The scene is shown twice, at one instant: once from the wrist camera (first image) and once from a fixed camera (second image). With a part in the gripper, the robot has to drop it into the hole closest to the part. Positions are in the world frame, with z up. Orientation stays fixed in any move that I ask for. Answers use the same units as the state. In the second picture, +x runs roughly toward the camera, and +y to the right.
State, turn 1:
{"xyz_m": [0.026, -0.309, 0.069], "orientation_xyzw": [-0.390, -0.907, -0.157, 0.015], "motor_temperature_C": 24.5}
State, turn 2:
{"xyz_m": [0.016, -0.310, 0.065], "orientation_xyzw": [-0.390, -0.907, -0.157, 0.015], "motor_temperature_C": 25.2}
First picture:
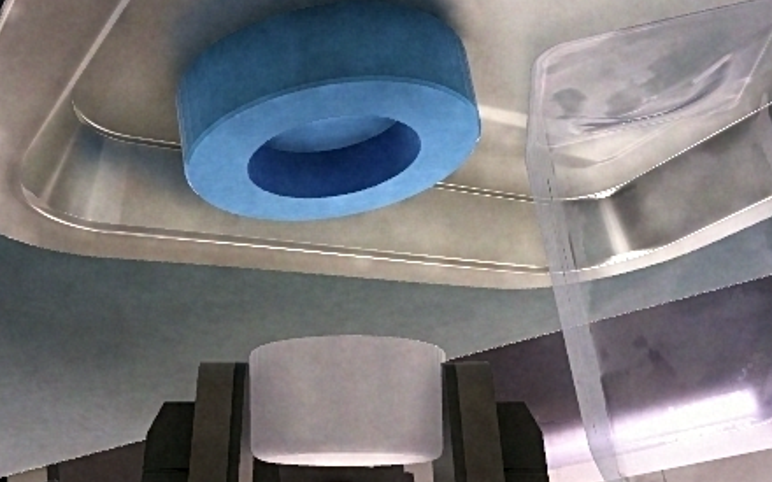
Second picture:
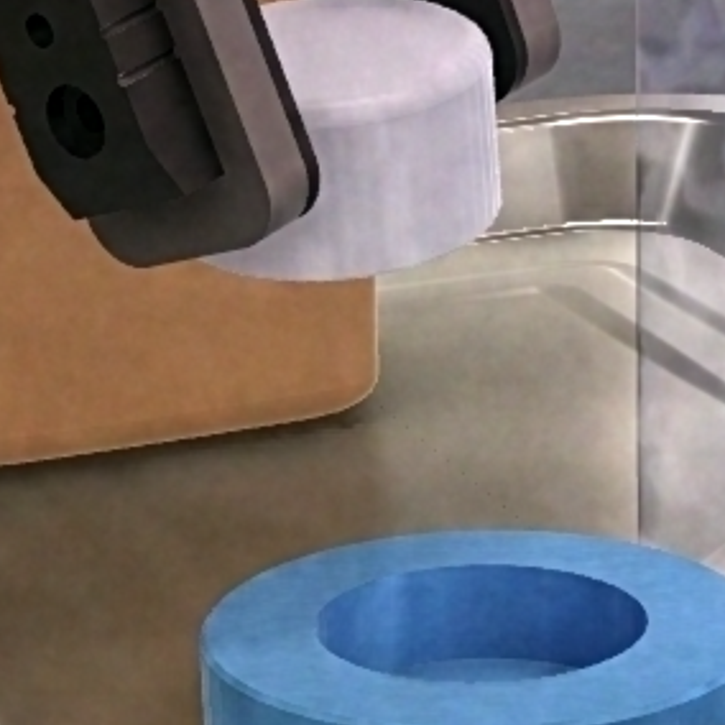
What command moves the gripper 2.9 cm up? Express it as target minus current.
[0.000, 0.000, 0.029]

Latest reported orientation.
[-0.390, -0.907, -0.157, 0.015]

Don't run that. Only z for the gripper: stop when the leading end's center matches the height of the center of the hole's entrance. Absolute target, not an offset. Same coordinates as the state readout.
[0.016, -0.310, 0.027]
